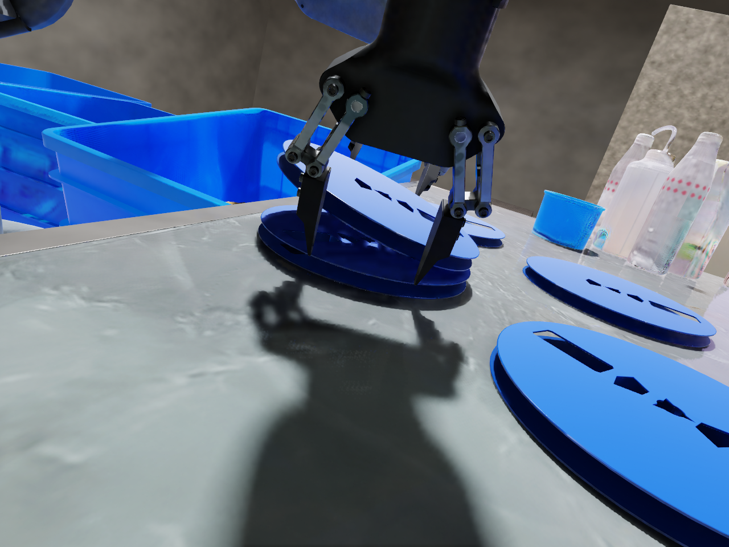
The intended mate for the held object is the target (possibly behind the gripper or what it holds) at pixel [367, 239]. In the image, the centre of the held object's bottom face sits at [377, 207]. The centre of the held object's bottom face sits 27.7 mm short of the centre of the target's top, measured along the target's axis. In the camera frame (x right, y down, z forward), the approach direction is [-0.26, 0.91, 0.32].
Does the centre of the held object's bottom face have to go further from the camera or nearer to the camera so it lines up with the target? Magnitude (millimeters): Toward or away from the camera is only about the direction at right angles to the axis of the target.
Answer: Unclear from this view: probably between 9 mm nearer and 6 mm further. I'd look again from closer, or from another side.
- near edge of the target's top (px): [358, 271]
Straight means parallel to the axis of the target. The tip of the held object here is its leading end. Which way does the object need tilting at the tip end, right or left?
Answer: Right
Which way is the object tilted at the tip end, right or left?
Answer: Left
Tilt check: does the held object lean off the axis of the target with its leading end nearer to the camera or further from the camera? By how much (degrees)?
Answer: further, 3.0°
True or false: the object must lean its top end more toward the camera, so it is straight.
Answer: False
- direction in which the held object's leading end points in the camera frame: [-0.47, 0.81, 0.35]
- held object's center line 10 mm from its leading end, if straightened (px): [381, 195]
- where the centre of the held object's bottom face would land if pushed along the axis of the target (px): [368, 239]
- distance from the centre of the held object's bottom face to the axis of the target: 1 mm
